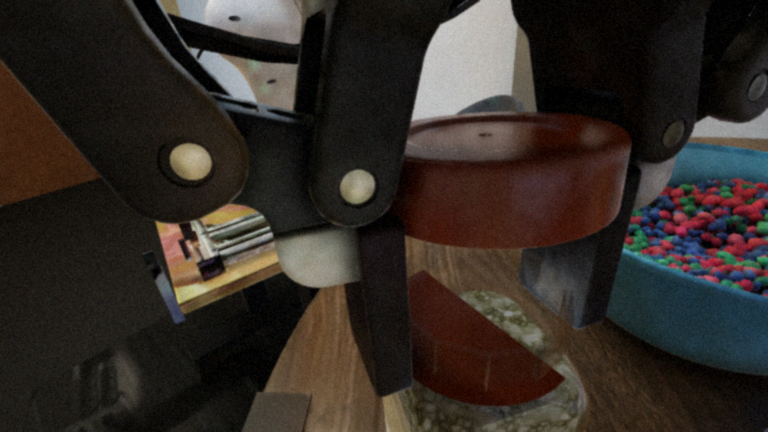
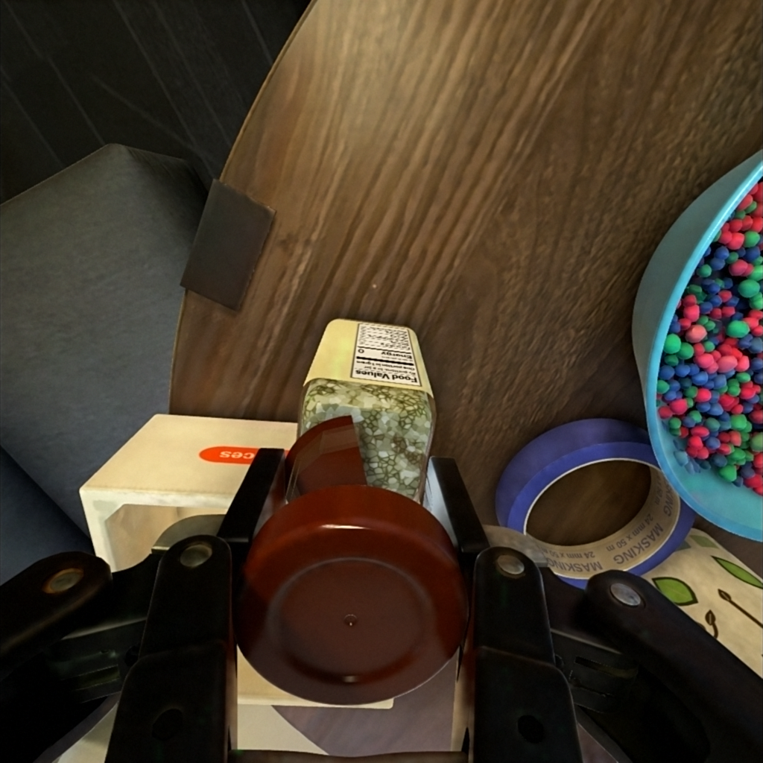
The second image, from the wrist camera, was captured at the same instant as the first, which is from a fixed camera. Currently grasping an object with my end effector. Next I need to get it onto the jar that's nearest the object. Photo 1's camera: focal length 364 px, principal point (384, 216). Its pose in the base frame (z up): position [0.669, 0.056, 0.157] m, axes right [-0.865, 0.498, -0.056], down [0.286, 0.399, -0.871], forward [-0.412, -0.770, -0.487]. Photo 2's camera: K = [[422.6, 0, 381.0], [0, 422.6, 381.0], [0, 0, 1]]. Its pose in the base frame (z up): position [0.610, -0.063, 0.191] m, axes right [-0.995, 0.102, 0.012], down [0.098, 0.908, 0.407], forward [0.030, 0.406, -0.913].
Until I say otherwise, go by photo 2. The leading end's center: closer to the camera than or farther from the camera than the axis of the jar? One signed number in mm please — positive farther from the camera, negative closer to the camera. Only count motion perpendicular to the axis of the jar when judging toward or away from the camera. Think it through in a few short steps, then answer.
Photo 2: leading end at (352, 575), jar at (358, 505)
Photo 1: leading end at (483, 194), jar at (478, 285)
Let g be the gap along the axis, d the offset away from photo 2's camera, and s the offset to the right in photo 2
s ≈ -0.4 mm
In photo 2 it looks 14.3 mm out along the axis: 0.65 g + 0.76 d = 14.3
In photo 1 it looks 17.3 mm out along the axis: 0.77 g - 0.51 d + 0.37 s = 17.3
Solving: g = 22.4 mm, d = -0.4 mm
Final answer: -0.4
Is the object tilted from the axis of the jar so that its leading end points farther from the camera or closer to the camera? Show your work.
Leading end at (352, 575)
10 mm back along its center line: (351, 614)
If it were straight, that would be at (349, 618)
The difference has a component of 3.8 px closer to the camera
At about 3.61 px/mm, that's 3.8 / 3.61 = 1.1 mm
Its rear end leans asin(1.1 / 10) = 6° that way, so its leading end points farther from the camera
Final answer: farther
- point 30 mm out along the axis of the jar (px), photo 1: (489, 156)
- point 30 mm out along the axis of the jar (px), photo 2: (352, 608)
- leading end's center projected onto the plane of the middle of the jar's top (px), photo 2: (356, 504)
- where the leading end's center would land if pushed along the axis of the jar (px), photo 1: (475, 285)
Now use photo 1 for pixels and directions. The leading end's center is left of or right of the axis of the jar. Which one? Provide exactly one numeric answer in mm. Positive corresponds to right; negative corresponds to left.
-0.5
